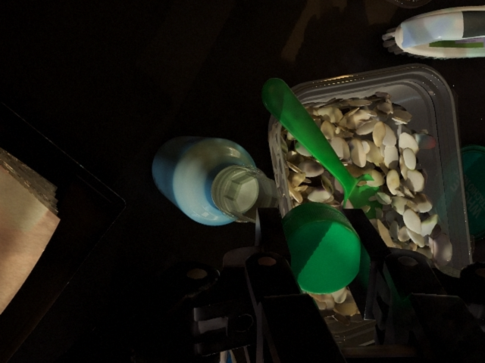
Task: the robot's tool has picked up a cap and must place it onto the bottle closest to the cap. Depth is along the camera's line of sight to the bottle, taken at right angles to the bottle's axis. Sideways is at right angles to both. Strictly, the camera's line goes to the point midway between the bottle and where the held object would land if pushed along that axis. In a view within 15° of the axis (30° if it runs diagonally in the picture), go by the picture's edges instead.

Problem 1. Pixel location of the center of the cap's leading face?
(312, 236)

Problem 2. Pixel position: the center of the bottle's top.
(257, 199)

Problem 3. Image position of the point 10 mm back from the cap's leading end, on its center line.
(318, 247)

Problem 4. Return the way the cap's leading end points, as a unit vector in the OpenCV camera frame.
[-0.04, -0.24, 0.97]

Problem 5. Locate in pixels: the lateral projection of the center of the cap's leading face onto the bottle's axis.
(295, 214)

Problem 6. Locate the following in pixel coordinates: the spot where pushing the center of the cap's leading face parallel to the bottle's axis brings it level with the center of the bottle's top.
(272, 217)

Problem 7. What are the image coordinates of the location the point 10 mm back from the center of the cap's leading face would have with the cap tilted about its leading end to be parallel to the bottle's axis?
(326, 243)

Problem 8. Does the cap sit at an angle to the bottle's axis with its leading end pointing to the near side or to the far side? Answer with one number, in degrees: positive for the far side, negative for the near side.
11

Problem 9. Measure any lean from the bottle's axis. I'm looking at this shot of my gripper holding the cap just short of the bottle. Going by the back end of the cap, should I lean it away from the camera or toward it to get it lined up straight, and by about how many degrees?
Away from the camera, 11°

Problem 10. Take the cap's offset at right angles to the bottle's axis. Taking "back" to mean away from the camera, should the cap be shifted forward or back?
forward

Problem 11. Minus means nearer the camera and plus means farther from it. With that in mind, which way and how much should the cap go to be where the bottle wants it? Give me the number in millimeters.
-9.3 mm

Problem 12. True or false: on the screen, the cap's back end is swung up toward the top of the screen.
False
